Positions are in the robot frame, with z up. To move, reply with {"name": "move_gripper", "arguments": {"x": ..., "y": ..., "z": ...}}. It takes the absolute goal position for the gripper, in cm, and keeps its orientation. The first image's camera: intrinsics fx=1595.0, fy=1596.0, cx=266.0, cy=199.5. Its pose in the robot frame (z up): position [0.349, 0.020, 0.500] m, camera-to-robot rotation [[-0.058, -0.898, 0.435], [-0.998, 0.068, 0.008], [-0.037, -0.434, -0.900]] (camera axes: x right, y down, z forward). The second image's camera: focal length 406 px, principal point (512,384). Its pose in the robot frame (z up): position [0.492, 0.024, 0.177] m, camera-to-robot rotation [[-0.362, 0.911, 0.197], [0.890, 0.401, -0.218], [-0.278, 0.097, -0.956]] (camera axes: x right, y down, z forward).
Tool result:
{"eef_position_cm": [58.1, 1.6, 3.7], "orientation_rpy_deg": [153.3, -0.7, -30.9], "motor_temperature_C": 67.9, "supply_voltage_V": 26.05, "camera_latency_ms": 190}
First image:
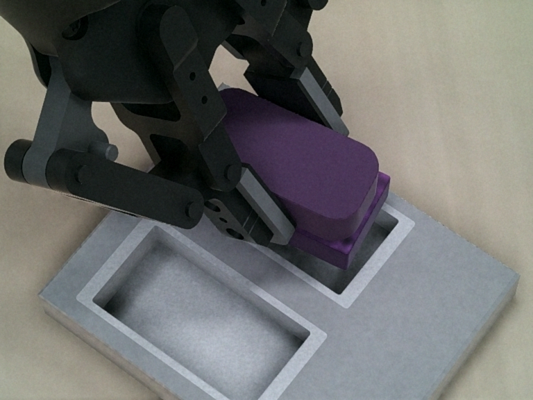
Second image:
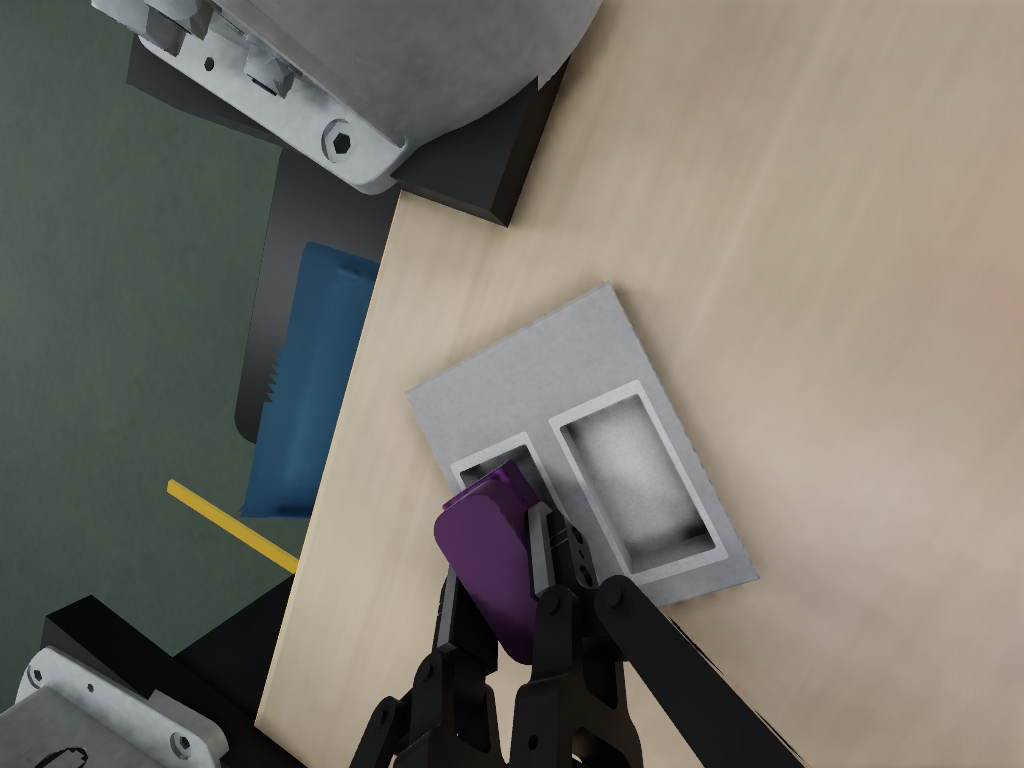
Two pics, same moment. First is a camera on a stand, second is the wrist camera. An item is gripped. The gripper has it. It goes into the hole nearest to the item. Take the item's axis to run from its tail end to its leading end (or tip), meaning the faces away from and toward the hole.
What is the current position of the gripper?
[58.1, 1.6, 3.7]

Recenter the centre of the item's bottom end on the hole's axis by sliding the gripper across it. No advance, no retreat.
{"name": "move_gripper", "arguments": {"x": 57.8, "y": 1.4, "z": 3.7}}
